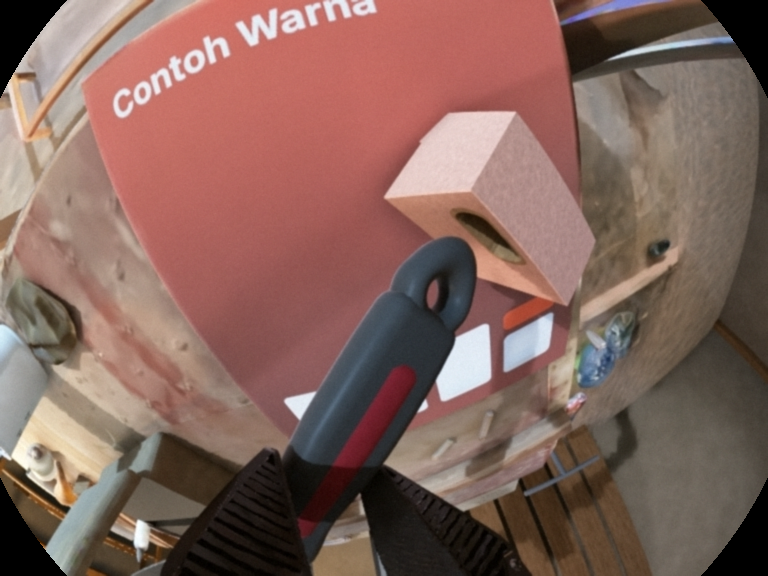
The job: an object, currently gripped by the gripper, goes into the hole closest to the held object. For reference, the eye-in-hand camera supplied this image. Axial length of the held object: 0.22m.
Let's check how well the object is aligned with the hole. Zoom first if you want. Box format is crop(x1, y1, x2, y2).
crop(240, 186, 630, 576)
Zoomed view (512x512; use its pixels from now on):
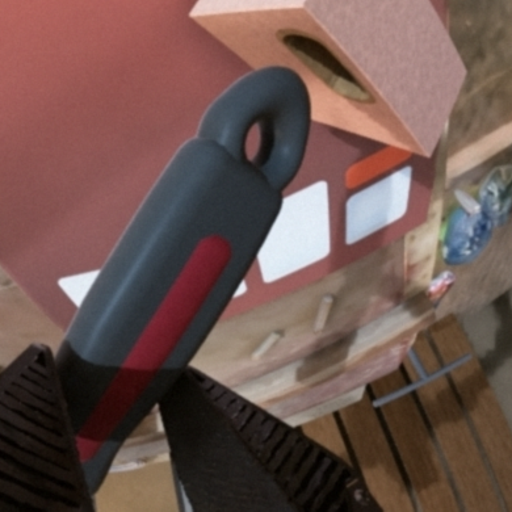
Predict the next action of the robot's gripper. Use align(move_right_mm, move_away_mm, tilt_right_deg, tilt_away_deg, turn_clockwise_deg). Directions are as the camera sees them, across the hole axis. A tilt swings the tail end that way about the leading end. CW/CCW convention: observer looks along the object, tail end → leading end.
align(7.3, 0.4, -3, 10, 0)
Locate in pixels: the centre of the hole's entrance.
[327, 68]
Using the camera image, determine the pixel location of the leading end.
[291, 72]
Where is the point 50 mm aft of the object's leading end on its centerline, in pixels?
[188, 254]
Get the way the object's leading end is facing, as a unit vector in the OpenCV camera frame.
[0.51, -0.84, 0.20]
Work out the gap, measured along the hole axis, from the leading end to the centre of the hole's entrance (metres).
0.006 m
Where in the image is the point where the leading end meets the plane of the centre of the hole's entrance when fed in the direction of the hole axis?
[302, 53]
